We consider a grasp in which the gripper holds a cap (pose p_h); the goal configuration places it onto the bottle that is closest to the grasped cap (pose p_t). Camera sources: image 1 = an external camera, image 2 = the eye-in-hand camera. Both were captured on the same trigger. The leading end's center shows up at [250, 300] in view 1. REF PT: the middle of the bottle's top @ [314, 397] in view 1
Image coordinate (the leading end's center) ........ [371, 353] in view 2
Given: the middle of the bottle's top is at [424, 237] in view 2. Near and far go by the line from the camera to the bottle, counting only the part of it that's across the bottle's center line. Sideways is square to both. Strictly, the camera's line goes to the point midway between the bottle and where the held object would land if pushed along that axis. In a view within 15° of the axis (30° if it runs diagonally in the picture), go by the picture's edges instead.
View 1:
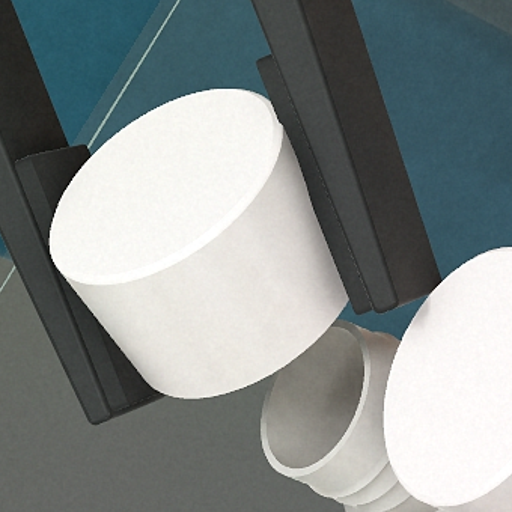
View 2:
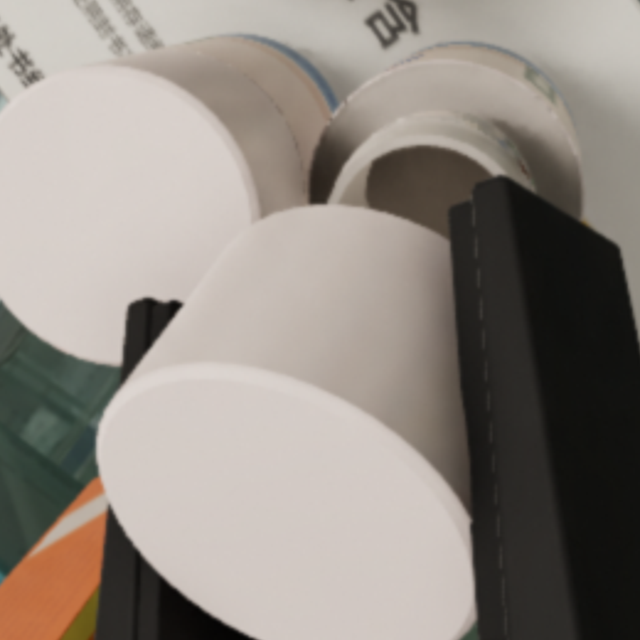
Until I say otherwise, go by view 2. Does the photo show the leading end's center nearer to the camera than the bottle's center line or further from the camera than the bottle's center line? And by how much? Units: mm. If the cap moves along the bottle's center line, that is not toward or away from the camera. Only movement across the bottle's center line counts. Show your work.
View 2: leading end at [371, 353], bottle at [424, 237]
View 1: leading end at [250, 300], bottle at [314, 397]
Let g be the gap along the axis, d the offset away from view 2's camera, and s the offset to the right in view 2
s ≈ 0.0 mm
In view 2 it looks 14.3 mm out along the axis: 0.26 g + 0.97 d = 14.3
In view 1 it looks 14.8 mm out along the axis: 0.82 g - 0.04 d + 0.57 s = 14.8
Solving: g = 18.5 mm, d = 9.8 mm
Answer: 9.8 mm further
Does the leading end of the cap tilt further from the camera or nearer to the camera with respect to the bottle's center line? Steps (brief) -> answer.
If it were straight, the cap would be seen about 21° from end-on
It's seen about 46° from end-on
Its rear end leans 46 - 21 = 25° further from the camera, so its leading end points nearer to the camera
Answer: nearer
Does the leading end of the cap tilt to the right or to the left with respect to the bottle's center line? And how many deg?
2 degrees right
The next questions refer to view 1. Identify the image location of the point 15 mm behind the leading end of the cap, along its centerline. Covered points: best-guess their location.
[200, 233]
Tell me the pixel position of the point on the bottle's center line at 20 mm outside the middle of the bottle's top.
[215, 355]
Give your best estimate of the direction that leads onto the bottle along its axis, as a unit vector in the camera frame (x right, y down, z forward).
[0.73, 0.33, 0.59]
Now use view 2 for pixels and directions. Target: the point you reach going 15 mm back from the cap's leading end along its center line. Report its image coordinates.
[322, 447]
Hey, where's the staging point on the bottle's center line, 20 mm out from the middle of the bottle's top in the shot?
[404, 281]
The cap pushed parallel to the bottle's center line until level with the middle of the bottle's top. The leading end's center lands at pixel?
[393, 305]
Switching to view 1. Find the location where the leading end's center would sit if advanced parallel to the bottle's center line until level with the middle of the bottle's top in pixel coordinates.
[341, 340]
